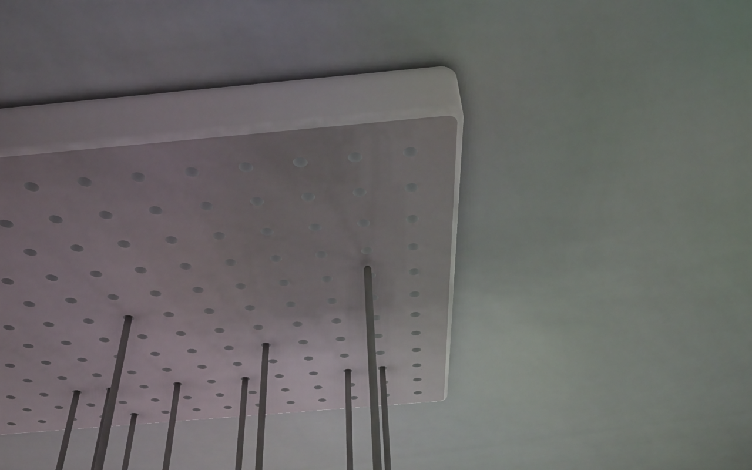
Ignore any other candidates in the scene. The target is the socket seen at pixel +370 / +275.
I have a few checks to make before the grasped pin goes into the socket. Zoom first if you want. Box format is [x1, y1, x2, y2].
[260, 190, 470, 400]
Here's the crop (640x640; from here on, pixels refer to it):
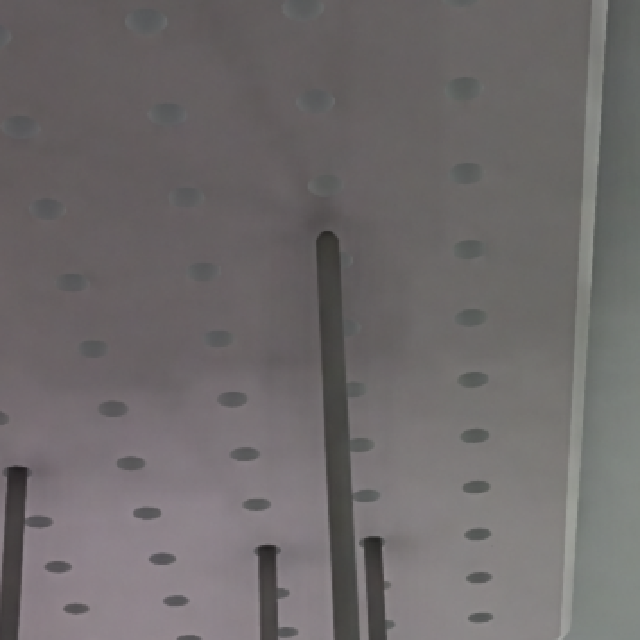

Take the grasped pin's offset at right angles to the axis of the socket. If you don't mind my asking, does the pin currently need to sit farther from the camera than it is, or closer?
farther

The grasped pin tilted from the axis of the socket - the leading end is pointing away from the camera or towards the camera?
Towards

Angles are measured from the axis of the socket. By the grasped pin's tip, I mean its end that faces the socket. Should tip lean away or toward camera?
away
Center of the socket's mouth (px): [335, 260]
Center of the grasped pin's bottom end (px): [326, 232]
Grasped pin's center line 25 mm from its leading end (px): [343, 575]
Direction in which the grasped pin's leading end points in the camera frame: [-0.05, -0.89, 0.45]
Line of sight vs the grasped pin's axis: 66°
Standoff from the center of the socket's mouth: 0.9 mm
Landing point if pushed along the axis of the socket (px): [326, 222]
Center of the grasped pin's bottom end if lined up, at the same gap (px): [336, 270]
